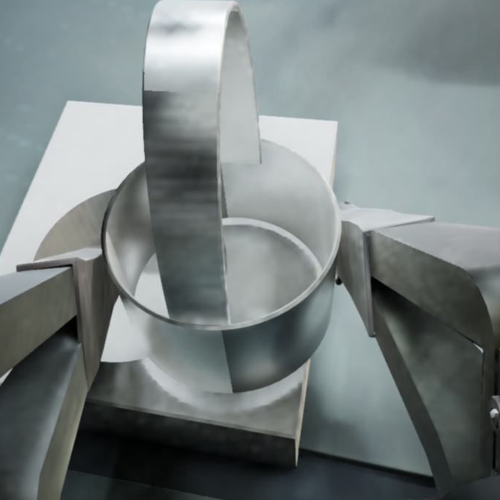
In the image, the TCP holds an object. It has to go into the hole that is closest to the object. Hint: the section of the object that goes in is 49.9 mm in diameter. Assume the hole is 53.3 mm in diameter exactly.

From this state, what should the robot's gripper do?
Tilt the object's tail end 2.4 deg toward the camera, pivoting on its leading end. Move the object 22.6 mm left and 19.9 mm away from the camera. Then guide it straight in.
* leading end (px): (230, 296)
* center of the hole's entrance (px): (127, 266)
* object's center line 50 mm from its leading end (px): (210, 162)
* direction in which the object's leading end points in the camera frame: [0.10, 0.61, 0.79]
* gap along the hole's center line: 3.5 mm
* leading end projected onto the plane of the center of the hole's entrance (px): (231, 302)
